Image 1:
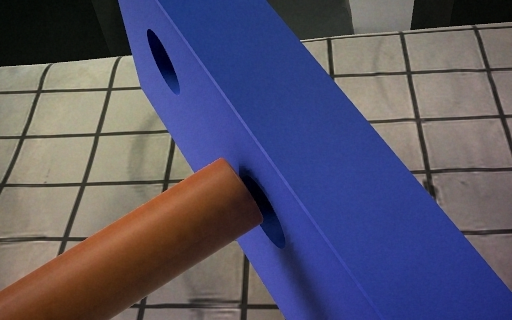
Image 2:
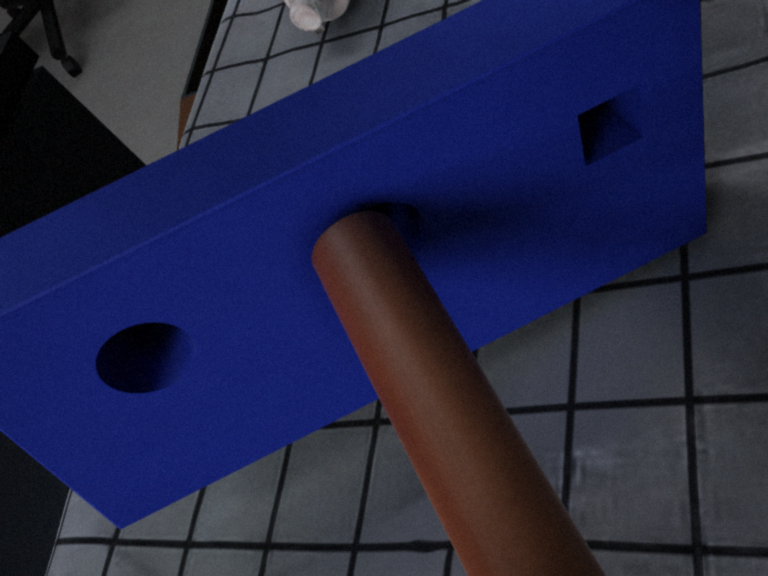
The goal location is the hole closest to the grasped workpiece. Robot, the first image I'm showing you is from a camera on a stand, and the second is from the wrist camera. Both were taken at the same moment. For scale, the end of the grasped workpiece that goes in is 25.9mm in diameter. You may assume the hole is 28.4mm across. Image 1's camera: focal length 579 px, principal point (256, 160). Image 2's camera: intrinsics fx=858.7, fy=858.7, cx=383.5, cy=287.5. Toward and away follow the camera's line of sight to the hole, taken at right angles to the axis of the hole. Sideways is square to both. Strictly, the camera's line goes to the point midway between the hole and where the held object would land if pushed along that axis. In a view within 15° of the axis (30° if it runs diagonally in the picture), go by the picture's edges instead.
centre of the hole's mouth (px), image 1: (263, 212)
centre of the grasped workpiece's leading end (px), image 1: (243, 188)
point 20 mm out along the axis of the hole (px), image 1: (211, 239)
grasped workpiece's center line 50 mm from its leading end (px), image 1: (112, 270)
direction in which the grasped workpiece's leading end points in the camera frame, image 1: [0.84, -0.52, 0.16]
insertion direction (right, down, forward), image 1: [0.86, -0.44, 0.27]
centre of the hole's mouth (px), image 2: (381, 241)
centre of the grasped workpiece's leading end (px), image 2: (352, 243)
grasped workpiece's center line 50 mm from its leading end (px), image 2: (427, 379)
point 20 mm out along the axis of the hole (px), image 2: (406, 285)
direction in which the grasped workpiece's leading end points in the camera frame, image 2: [-0.40, -0.71, 0.58]
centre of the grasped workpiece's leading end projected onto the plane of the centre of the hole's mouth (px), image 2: (349, 237)
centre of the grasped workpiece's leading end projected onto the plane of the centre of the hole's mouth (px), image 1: (251, 184)

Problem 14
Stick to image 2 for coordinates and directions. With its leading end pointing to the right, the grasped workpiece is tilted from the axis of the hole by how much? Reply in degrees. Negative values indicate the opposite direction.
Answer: -1

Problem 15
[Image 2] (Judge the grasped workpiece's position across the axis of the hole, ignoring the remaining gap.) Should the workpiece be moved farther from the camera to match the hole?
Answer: Yes

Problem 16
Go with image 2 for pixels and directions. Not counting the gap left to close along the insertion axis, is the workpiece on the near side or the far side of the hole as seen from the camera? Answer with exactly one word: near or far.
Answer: near

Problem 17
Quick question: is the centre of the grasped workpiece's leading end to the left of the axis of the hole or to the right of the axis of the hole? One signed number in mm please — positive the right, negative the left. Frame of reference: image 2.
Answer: -7.5

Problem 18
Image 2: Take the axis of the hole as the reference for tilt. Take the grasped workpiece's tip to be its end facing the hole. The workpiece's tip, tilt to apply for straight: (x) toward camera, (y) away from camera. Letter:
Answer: y

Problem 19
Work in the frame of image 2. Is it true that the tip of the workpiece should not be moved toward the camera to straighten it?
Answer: Yes

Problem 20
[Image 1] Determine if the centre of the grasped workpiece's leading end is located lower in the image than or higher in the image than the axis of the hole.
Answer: higher

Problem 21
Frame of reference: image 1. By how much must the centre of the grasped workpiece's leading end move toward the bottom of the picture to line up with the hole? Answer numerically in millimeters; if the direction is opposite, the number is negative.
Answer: 10.0
